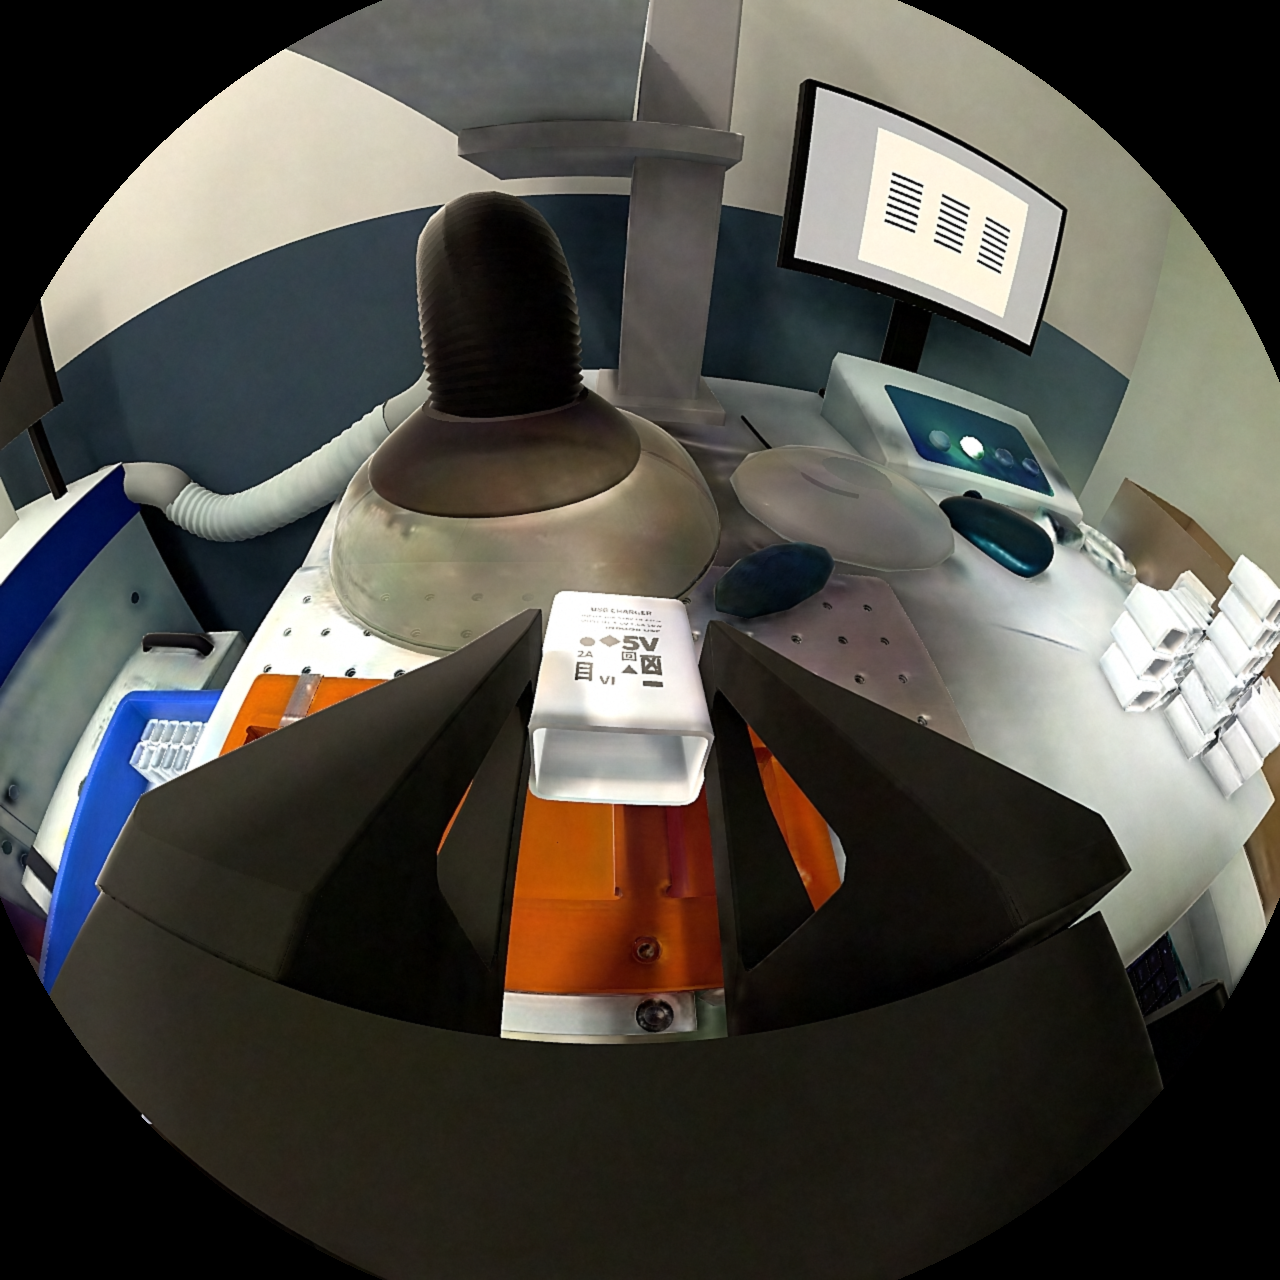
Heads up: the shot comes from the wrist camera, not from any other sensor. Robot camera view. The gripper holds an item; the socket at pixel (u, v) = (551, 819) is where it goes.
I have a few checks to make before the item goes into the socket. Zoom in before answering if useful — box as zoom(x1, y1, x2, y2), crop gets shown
zoom(360, 610, 770, 1020)
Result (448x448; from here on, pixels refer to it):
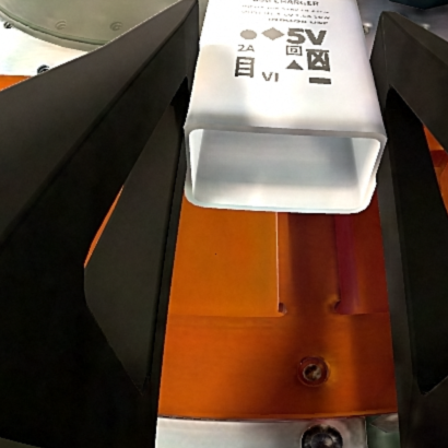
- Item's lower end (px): x=276, y=124
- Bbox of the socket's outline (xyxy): [127, 148, 286, 317]
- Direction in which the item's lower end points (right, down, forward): [-0.11, 0.80, 0.59]

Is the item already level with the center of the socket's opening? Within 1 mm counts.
No
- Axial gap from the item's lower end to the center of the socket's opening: 32.4 mm
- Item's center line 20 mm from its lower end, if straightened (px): x=279, y=64
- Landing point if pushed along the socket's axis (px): x=273, y=190

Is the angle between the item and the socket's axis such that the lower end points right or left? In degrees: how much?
Left, 4°

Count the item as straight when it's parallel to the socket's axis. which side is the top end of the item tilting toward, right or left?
right

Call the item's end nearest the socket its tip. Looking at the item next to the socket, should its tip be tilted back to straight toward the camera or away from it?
Its tip should be tilted back away from the camera.

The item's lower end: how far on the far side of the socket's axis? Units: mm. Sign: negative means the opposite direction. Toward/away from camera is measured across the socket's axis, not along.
9.7

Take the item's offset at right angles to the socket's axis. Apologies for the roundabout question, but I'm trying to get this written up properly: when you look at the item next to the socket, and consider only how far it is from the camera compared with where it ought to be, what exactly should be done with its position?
Move it closer to the camera

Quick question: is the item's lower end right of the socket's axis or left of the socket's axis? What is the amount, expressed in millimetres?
Right, 17.9 mm

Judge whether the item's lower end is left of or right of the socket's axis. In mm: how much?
Right, 17.9 mm

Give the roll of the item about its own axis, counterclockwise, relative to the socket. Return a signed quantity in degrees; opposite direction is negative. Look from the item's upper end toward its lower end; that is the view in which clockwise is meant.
-1
